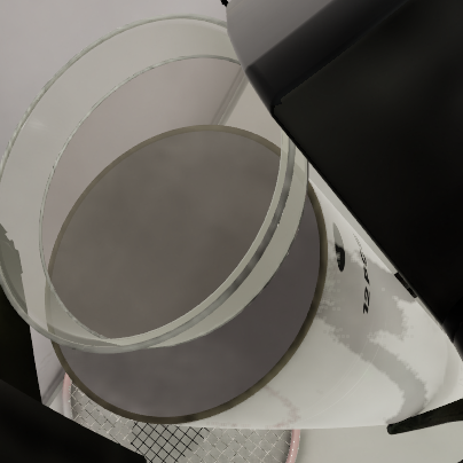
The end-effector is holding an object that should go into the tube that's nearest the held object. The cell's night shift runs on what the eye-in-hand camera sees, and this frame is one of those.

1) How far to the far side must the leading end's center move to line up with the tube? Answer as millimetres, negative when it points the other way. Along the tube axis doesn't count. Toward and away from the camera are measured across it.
-4.0
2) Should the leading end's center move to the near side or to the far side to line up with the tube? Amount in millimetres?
4.0 mm to the near side
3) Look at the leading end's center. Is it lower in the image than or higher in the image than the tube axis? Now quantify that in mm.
11.4 mm higher
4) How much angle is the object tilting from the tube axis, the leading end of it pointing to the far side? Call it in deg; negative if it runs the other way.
-0.4
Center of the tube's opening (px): (169, 265)
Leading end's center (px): (158, 192)
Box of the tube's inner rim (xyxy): [50, 130, 319, 417]
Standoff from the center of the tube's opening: 10.8 mm
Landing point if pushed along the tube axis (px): (185, 211)
